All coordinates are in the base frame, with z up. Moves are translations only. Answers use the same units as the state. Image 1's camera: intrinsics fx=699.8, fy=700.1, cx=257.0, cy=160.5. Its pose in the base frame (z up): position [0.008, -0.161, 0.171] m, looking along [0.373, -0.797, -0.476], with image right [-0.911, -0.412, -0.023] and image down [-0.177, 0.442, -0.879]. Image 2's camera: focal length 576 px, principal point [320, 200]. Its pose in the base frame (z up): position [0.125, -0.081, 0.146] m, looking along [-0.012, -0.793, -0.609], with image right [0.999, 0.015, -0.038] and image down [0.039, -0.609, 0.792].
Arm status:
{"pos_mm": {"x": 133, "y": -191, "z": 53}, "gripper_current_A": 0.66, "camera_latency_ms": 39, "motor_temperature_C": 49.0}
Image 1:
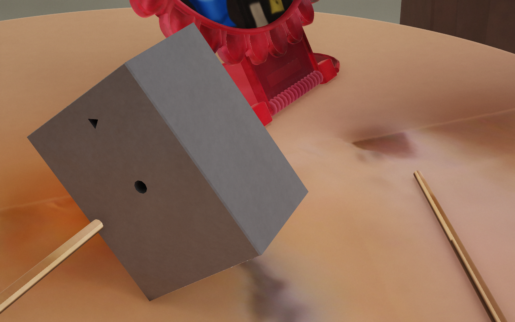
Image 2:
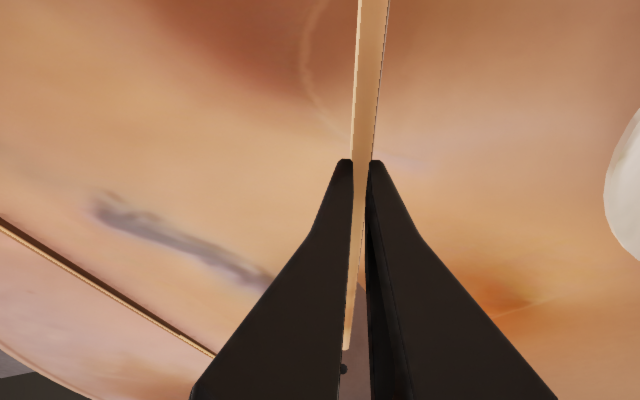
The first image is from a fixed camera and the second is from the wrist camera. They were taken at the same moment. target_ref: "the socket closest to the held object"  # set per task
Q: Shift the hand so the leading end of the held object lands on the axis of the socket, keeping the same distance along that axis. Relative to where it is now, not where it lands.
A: {"x": 0, "y": 0, "z": 0}

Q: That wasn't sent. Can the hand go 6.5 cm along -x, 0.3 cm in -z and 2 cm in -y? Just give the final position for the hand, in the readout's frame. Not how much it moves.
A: {"x": 68, "y": -211, "z": 50}
